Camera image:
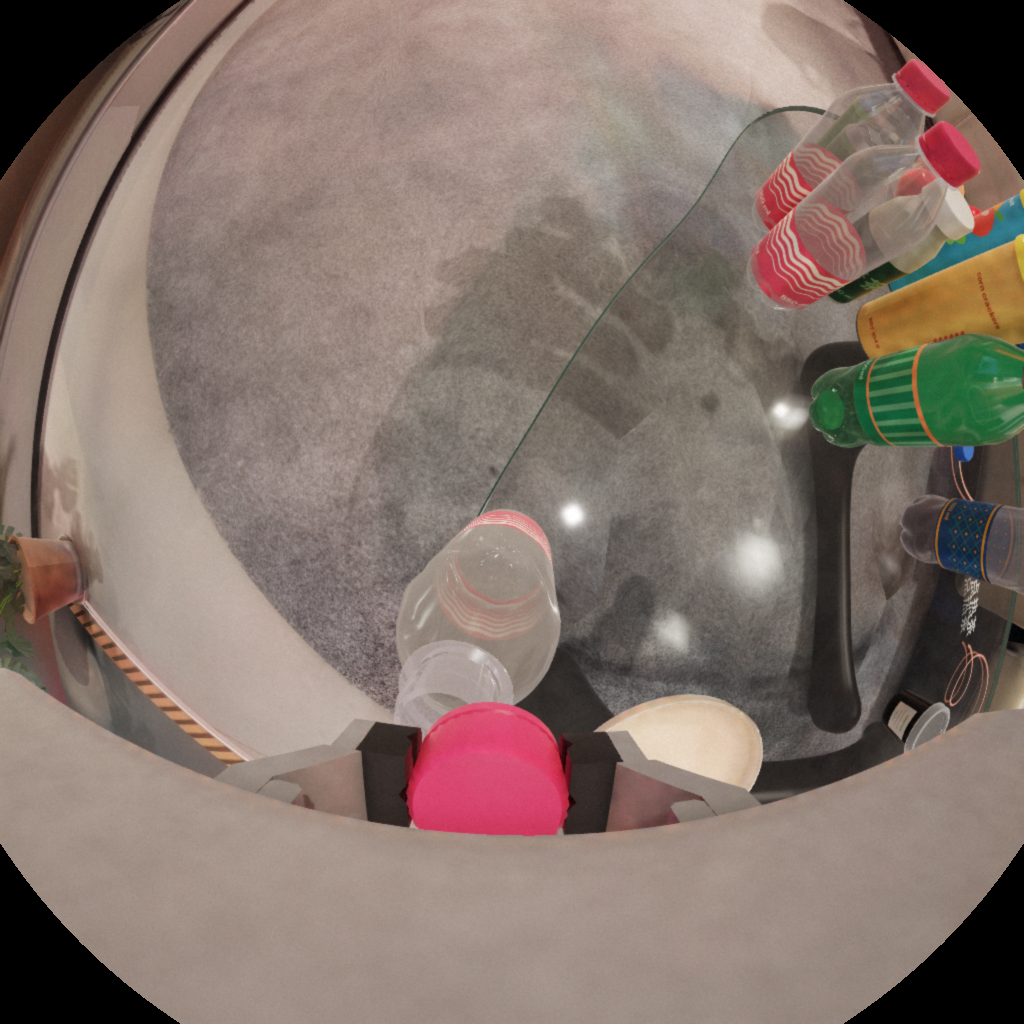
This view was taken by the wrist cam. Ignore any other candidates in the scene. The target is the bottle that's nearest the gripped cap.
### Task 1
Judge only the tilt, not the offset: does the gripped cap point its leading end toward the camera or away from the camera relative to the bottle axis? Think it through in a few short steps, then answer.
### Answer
Leading end at [489, 763]
10 mm back along its center line: [488, 787]
If it were straight, that would be at [485, 793]
The difference has a component of 6.5 px toward the camera
At about 3.3 px/mm, that's 6.5 / 3.3 = 2.0 mm
Its tail end leans asin(2.0 / 10) = 12° that way, so its leading end points away from the camera
So: Away

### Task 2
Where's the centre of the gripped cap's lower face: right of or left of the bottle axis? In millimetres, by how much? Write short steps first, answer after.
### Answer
Leading end at [489, 763], bottle at [442, 728]
Gap along the axis ≈ 11.0 mm
Pushed straight on, it lands at [494, 735]
Its miss has a component of 52.2 px right
Scale that way ≈ 4.11 px/mm
Offset = 52.2 / 4.11 = 12.7 mm
So: 12.7 mm right

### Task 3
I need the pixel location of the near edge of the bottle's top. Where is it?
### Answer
[451, 687]

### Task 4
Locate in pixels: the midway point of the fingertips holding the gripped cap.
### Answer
[489, 756]

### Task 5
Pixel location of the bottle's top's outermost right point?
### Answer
[493, 741]

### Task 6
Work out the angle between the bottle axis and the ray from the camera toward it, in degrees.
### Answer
38

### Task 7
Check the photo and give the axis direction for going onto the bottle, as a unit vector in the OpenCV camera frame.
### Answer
[0.06, -0.12, 0.99]

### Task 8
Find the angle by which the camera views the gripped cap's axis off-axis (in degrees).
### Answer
31

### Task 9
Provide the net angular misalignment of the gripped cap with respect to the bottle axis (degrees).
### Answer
11
